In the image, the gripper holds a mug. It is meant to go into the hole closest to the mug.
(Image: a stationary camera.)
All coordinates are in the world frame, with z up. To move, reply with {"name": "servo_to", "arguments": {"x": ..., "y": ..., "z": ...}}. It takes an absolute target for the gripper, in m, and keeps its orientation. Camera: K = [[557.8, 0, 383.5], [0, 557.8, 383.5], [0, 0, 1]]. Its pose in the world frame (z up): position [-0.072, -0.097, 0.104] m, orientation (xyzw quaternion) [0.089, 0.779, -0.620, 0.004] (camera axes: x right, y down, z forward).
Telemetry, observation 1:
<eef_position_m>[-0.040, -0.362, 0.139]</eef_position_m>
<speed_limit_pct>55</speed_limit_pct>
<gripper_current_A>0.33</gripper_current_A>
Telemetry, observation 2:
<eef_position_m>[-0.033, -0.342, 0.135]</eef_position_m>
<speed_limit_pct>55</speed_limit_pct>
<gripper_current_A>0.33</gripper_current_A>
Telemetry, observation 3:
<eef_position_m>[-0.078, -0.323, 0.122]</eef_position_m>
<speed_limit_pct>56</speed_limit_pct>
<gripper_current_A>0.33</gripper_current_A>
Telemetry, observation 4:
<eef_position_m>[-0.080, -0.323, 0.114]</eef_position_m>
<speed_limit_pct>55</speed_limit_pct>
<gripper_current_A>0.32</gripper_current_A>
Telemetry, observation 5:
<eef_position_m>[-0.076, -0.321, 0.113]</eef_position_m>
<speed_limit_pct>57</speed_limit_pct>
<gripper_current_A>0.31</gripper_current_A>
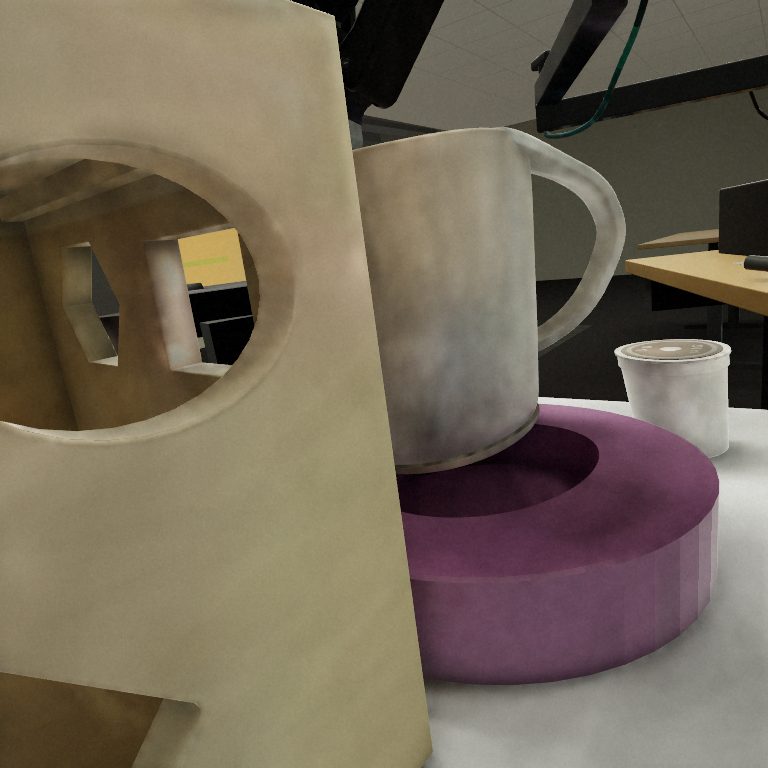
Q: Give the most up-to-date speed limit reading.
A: 57%

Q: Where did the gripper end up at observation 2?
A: [-0.033, -0.342, 0.135]

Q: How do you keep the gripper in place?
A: {"name": "servo_to", "arguments": {"x": -0.076, "y": -0.321, "z": 0.113}}
